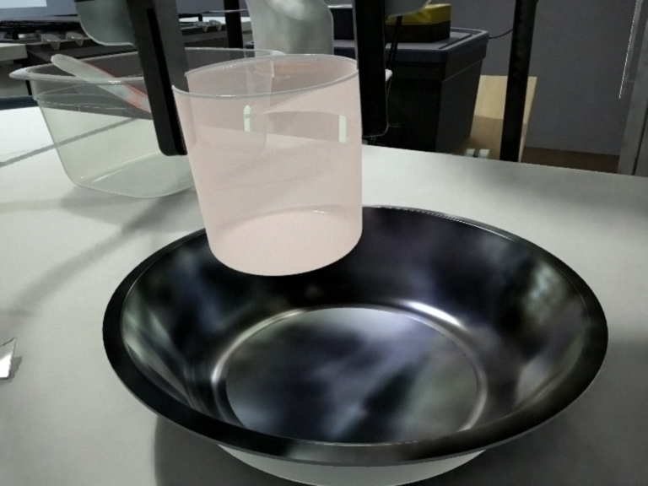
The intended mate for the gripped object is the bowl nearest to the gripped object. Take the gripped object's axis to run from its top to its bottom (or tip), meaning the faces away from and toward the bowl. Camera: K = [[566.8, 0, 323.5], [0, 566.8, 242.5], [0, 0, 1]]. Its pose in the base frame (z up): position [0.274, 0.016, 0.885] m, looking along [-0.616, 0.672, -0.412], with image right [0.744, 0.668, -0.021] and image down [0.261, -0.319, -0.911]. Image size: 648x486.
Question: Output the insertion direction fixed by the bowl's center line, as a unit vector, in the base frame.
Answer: [0.00, 0.00, -1.00]
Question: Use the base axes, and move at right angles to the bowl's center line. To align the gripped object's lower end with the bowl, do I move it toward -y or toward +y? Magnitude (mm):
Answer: +y, 4.1 mm
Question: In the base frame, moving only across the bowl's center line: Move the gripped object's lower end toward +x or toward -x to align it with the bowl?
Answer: +x
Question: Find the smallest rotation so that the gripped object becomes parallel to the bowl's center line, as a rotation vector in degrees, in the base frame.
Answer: [-5, 0, 0]
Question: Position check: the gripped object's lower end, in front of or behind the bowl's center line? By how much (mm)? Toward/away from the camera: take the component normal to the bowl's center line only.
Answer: behind, 11.1 mm
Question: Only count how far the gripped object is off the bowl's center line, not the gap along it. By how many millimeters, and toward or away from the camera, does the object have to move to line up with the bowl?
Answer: 11.1 mm toward the camera.
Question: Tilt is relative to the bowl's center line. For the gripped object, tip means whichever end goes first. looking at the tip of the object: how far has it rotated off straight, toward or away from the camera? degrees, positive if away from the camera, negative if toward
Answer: +4°
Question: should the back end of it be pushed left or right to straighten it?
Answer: right
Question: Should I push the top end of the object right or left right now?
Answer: Right
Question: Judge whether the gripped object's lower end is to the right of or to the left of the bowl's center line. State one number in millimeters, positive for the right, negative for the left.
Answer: -17.7
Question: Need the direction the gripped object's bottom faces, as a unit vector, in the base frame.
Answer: [0.00, 0.08, -1.00]
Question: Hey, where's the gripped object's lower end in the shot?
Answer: [286, 240]
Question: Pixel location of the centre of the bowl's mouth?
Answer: [350, 284]
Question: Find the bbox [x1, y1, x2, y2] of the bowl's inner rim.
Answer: [124, 207, 583, 441]
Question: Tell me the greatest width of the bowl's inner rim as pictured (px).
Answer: 460 px
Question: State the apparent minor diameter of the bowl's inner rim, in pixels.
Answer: 234 px
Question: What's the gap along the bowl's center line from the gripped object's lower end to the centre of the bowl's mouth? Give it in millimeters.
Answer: 9.0 mm
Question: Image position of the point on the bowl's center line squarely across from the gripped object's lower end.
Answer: [350, 255]
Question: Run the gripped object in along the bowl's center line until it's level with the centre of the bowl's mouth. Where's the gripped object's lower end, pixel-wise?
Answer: [288, 268]
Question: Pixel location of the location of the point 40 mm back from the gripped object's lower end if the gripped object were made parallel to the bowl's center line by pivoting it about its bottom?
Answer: [279, 101]
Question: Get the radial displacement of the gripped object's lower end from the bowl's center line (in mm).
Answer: 20.9 mm
